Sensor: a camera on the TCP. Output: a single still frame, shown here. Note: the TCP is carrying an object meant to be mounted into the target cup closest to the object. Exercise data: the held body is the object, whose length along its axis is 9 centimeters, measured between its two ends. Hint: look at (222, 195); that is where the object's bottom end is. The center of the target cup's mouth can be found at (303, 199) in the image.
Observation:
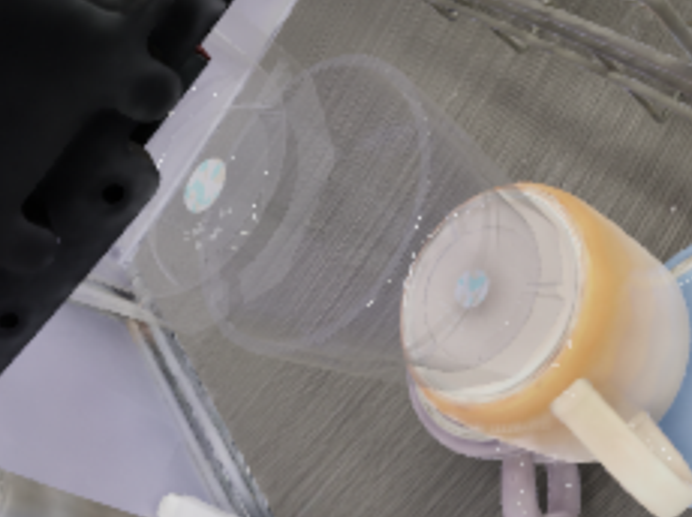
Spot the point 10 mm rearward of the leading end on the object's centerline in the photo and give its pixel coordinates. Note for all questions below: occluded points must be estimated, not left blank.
(191, 177)
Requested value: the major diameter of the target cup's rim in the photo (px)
294
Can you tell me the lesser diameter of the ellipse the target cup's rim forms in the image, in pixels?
186
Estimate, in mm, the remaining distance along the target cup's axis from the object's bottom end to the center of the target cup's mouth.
32.6 mm
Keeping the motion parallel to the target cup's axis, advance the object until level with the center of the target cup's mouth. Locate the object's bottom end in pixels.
(317, 241)
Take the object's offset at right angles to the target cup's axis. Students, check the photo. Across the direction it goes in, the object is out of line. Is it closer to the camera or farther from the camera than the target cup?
Closer
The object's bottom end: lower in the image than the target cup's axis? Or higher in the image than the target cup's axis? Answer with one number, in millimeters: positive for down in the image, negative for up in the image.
+7.9
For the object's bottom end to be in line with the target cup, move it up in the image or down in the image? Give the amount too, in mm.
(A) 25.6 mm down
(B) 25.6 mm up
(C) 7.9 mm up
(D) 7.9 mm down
C
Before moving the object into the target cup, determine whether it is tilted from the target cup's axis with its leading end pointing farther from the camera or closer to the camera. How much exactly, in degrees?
1 deg farther
